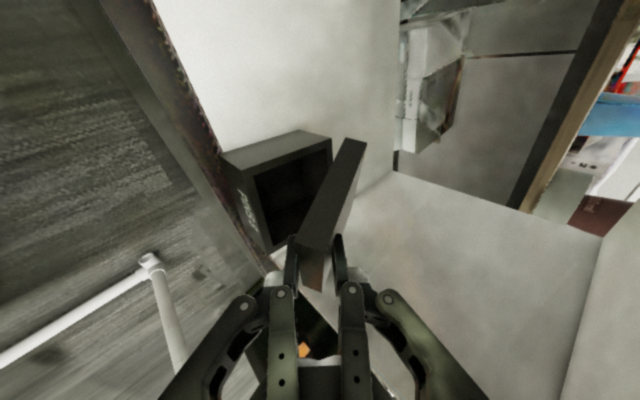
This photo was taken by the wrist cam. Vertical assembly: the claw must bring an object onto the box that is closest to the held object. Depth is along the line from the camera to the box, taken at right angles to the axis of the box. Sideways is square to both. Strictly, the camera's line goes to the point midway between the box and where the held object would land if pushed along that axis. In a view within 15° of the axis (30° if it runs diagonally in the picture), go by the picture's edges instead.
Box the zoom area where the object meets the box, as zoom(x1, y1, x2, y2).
zoom(160, 100, 460, 400)
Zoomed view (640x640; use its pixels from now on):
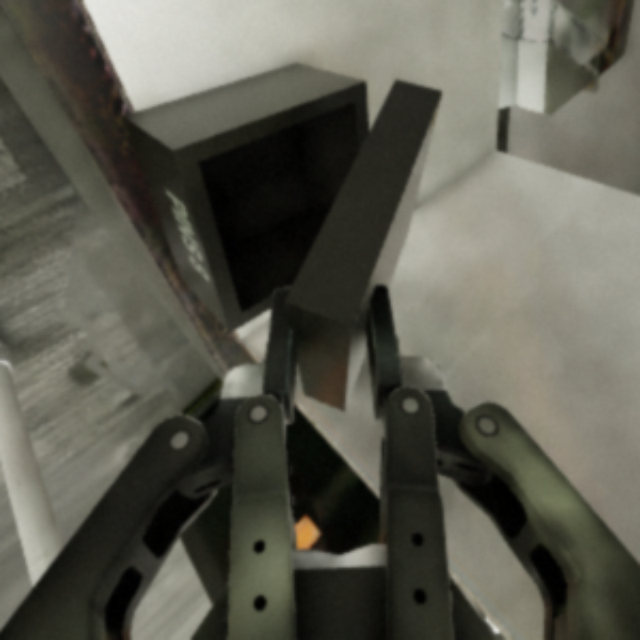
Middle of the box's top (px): (297, 208)
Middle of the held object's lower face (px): (346, 248)
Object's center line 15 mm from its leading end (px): (381, 260)
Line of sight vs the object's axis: 80°
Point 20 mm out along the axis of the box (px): (322, 224)
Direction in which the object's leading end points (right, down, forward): [-0.93, -0.30, 0.20]
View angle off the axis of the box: 43°
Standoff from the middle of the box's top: 45 mm
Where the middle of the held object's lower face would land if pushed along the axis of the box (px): (285, 208)
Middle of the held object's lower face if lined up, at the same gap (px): (358, 247)

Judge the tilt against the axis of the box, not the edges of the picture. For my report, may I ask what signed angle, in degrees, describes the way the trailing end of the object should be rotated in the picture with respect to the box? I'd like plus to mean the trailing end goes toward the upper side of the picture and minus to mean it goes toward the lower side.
-14°

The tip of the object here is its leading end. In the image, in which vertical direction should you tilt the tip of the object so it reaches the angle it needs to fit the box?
Up

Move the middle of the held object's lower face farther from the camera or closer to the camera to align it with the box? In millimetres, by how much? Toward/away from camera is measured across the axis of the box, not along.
Farther, 6 mm

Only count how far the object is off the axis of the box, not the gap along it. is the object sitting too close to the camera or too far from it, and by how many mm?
too close to the camera, 6 mm

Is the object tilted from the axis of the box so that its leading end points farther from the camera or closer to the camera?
Closer

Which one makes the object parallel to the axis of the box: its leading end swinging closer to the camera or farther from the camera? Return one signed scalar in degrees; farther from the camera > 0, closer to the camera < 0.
29

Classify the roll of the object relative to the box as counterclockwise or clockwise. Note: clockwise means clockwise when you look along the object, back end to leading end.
Counterclockwise
